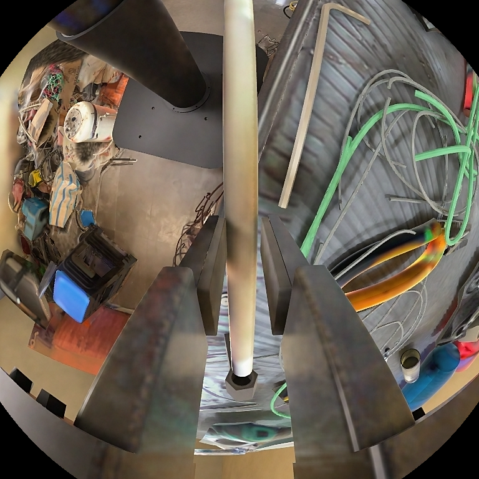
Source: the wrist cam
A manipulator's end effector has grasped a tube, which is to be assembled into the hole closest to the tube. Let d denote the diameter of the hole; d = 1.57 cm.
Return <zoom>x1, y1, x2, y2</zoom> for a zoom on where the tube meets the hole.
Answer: <zoom>190, 300, 290, 400</zoom>
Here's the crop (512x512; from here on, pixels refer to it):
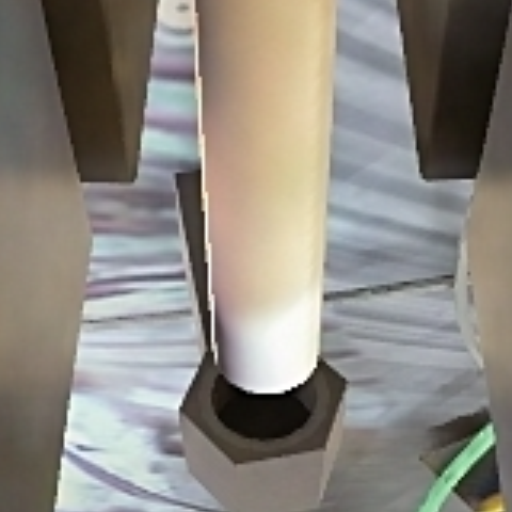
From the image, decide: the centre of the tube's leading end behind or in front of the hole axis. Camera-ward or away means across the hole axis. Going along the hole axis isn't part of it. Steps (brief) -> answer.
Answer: Leading end at x=266, y=354, hole at x=264, y=395
Gap along the axis ≈ 10.8 mm
Pushed straight in, it lands at x=266, y=387
Its miss has a component of 8.3 px away from the viewer
Scale that way ≈ 5.49 px/mm
Offset = 8.3 / 5.49 = 1.5 mm
Final answer: Behind
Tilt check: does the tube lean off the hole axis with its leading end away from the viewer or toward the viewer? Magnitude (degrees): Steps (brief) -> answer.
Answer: If it were straight, the tube would be seen about 30° from end-on
It's seen about 34° from end-on
Its rear end leans 34 - 30 = 4° away from the viewer, so its leading end points toward the viewer
Final answer: 4° toward
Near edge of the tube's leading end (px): x=266, y=396
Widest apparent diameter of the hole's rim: 105 px
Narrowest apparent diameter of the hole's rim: 86 px
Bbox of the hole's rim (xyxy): [211, 353, 316, 439]
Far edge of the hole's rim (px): x=263, y=352
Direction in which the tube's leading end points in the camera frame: [0.01, 0.95, 0.32]
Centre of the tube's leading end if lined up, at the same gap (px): x=263, y=363
